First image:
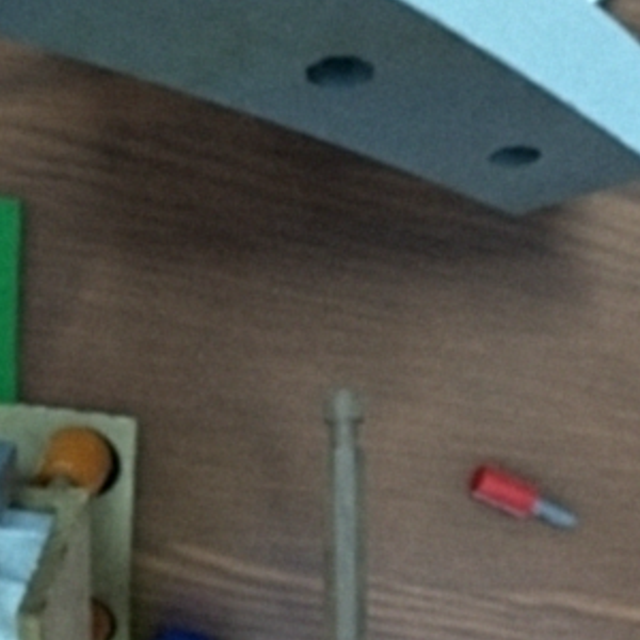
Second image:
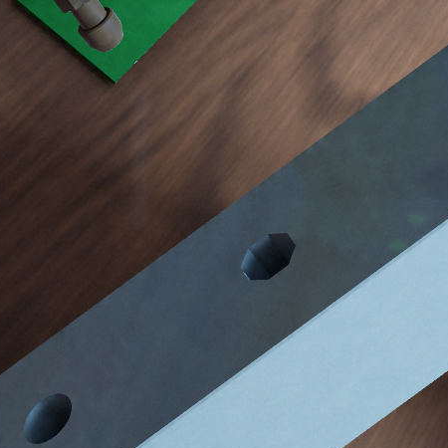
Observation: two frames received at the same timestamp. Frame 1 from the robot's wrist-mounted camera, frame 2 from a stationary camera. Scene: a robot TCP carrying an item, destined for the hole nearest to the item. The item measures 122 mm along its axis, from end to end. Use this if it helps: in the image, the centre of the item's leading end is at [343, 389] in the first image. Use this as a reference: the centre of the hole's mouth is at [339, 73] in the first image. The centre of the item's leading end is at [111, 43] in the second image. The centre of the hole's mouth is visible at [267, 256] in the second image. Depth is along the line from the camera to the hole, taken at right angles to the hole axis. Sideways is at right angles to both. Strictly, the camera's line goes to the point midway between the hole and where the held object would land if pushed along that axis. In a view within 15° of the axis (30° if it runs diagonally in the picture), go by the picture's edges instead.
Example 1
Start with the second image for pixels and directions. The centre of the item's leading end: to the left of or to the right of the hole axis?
Right
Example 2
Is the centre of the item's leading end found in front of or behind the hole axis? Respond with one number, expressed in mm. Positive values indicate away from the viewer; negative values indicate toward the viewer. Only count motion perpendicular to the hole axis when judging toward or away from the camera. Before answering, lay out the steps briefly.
The second image: leading end at [111, 43], hole at [267, 256]
The first image: leading end at [343, 389], hole at [339, 73]
Let g be the gap along the axis, d the offset away from the second image's camera, and s the offset to the right in the second image
s ≈ 1.9 mm
In the second image it looks 52.6 mm out along the axis: 0.77 g + 0.63 d = 52.6
In the first image it looks -3.0 mm across the axis (right is positive): -0.7 d - 0.71 s = -3.0
Solving: g = 66.4 mm, d = 2.4 mm
=> +2.4
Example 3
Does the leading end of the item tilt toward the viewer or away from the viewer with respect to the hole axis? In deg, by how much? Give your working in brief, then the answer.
Leading end at [111, 43]
10 mm back along its center line: [82, 3]
If it were straight, that would be at [81, 5]
The difference has a component of 1.0 px away from the viewer
At about 2.19 px/mm, that's 1.0 / 2.19 = 0.5 mm
Its rear end leans asin(0.5 / 10) = 3° that way, so its leading end points toward the viewer
=> Toward, 3°
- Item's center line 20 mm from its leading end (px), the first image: [344, 497]
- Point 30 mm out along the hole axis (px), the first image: [348, 206]
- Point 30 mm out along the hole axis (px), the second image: [202, 173]
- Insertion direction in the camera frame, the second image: [0.45, 0.59, 0.67]
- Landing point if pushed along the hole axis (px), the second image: [270, 246]
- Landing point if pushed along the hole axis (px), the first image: [325, 74]
